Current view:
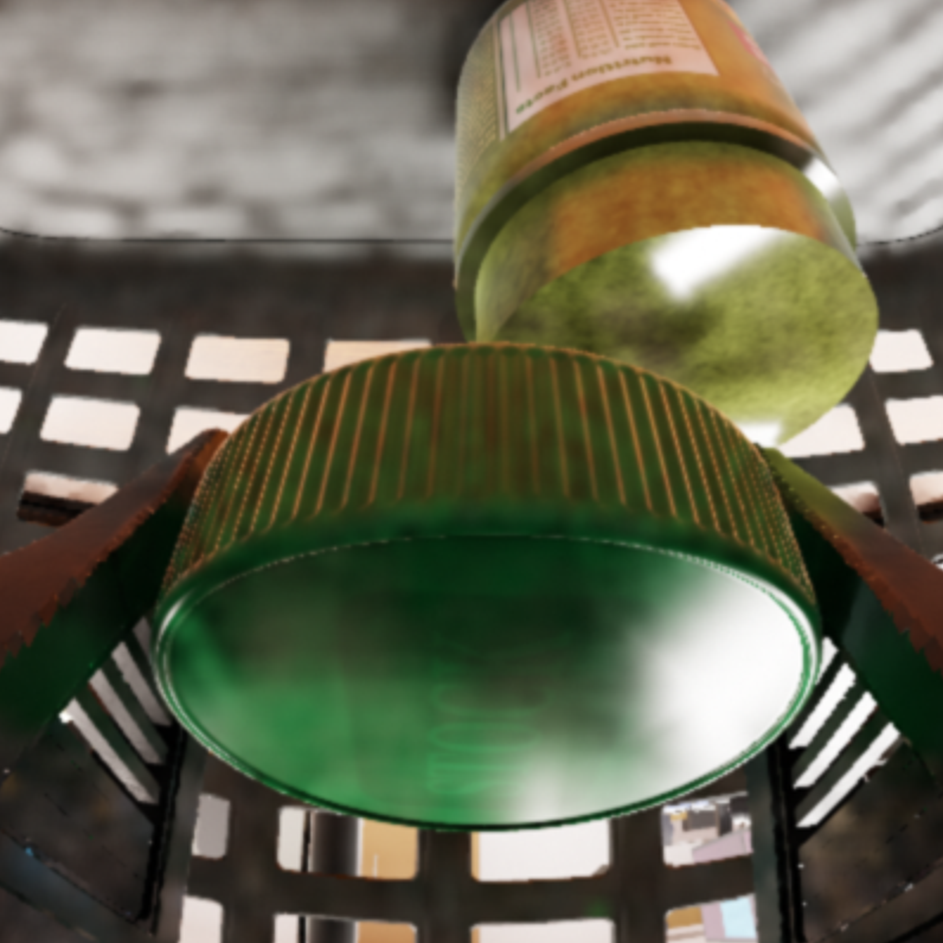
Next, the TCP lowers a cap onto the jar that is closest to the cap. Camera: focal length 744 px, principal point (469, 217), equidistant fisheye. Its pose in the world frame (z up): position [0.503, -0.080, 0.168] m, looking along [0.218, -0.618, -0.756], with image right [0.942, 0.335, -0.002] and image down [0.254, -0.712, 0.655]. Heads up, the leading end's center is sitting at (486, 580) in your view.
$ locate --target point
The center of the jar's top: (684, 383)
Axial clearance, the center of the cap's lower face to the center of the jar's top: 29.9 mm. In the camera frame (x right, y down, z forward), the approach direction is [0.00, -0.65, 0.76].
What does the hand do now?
Tilt the cap's rear end 2° to the left and 16° away from the viewer, pivoting on its leading end. Shift the cap 27.8 mm to the right and 8.3 mm away from the viewer. Then slide it straight on.
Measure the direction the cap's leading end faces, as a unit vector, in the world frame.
[0.11, -0.26, -0.96]
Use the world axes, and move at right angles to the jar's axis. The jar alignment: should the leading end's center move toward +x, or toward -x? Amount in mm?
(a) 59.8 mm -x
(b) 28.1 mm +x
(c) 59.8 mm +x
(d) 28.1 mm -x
b
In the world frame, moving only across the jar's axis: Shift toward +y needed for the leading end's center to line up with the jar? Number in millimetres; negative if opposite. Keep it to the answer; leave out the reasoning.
7.1
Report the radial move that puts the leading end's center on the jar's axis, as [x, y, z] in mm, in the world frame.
[28.1, 7.1, 0.0]
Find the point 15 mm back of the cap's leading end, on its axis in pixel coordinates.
(486, 692)
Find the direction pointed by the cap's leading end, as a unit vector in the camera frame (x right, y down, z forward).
[0.02, -0.42, 0.91]
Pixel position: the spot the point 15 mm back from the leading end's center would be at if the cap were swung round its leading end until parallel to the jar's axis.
(487, 706)
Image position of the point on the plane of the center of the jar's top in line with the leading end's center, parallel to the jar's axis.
(483, 375)
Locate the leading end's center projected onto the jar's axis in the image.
(724, 575)
